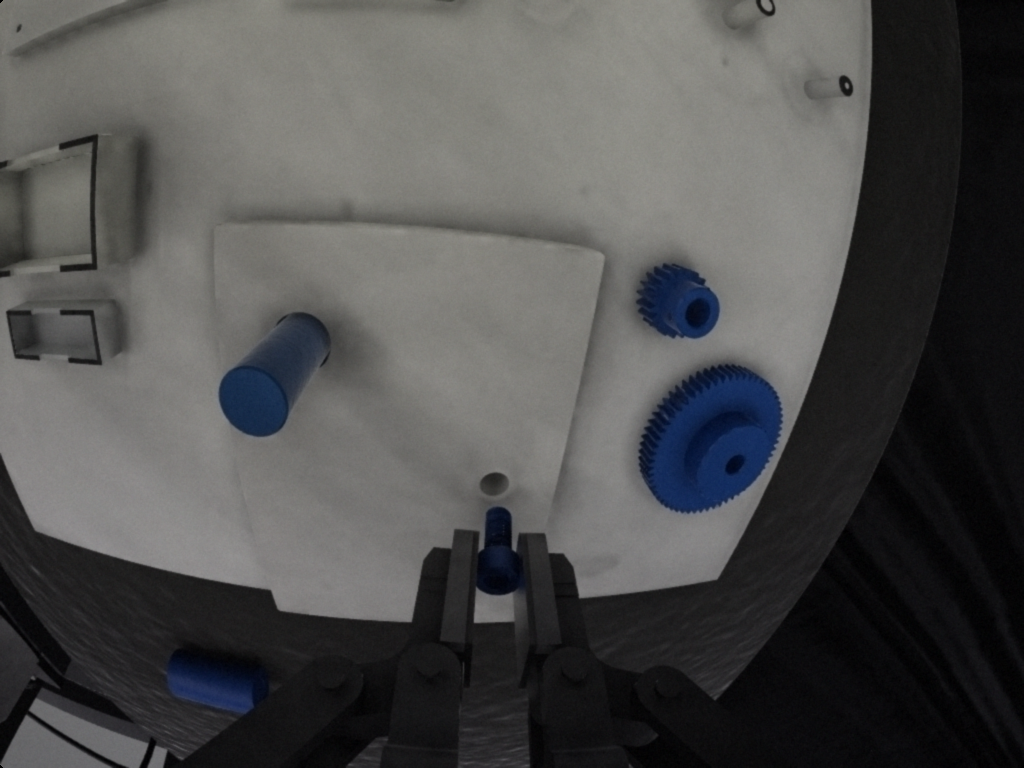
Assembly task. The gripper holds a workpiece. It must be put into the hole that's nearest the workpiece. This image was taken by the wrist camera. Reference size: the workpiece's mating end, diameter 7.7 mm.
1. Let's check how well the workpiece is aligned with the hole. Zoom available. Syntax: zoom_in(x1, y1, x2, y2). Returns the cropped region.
zoom_in(410, 430, 560, 580)
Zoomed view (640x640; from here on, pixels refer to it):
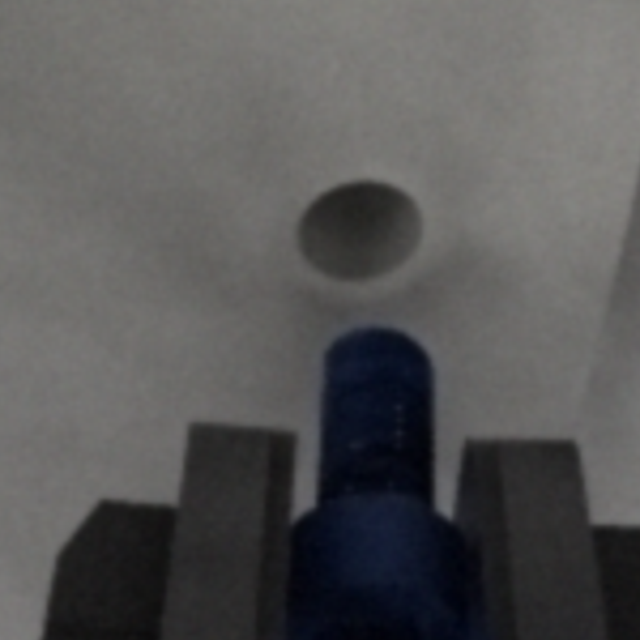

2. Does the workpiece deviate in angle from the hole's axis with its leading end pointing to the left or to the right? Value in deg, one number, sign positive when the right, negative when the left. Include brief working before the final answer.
Leading end at [378, 365]
20 mm back along its center line: [374, 571]
If it were straight, that would be at [420, 570]
The difference has a component of 45.8 px to the left
At about 15.98 px/mm, that's 45.8 / 15.98 = 2.9 mm
Its tail end leans asin(2.9 / 20) = 8° that way, so its leading end points to the right
=> 8

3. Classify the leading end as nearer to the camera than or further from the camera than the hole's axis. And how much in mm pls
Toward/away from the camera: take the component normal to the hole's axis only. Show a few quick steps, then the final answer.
Leading end at [378, 365], hole at [361, 233]
Gap along the axis ≈ 9.3 mm
Pushed straight in, it lands at [362, 284]
Its miss has a component of 50.1 px further from the camera
Scale that way ≈ 10.42 px/mm
Offset = 50.1 / 10.42 = 4.8 mm
=> 4.8 mm further

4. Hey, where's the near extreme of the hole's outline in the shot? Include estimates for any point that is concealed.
[351, 185]

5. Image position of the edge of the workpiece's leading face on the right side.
[434, 359]

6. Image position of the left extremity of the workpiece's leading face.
[323, 370]

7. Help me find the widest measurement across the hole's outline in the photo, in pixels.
123

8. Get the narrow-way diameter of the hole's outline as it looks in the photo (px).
95

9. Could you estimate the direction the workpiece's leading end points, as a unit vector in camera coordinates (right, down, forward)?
[-0.01, -0.41, 0.91]
